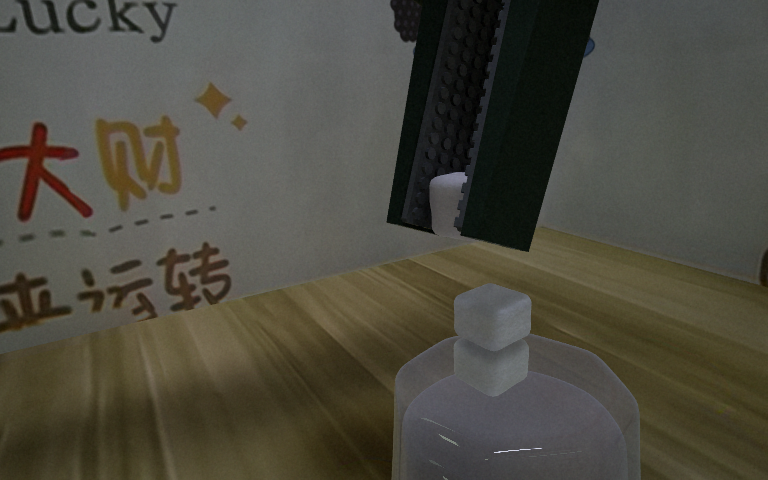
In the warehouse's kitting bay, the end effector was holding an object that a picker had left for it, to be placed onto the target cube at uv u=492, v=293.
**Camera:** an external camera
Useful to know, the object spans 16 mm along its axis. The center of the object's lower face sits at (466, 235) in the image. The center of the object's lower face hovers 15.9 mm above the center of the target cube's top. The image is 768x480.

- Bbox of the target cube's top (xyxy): [452, 279, 532, 309]
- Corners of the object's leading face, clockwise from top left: (430, 236), (458, 226), (504, 233), (476, 245)
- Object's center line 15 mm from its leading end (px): (463, 180)
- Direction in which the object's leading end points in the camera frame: [0.09, 0.96, 0.27]
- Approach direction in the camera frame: [0.07, 0.96, 0.28]
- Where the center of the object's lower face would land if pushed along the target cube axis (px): (467, 290)
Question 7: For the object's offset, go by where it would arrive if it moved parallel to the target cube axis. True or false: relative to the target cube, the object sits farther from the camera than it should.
True
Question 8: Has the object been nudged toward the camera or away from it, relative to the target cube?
Away from it
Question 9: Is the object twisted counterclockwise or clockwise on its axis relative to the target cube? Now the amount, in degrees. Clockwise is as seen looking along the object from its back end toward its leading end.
Counterclockwise, 7°
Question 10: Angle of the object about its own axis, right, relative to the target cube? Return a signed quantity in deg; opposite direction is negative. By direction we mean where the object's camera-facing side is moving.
7
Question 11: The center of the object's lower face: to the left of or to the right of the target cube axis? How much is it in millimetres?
Left, 6.5 mm
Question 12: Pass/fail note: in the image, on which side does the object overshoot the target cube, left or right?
Left
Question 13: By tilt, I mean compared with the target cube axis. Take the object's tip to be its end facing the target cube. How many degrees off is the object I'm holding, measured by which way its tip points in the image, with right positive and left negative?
2°
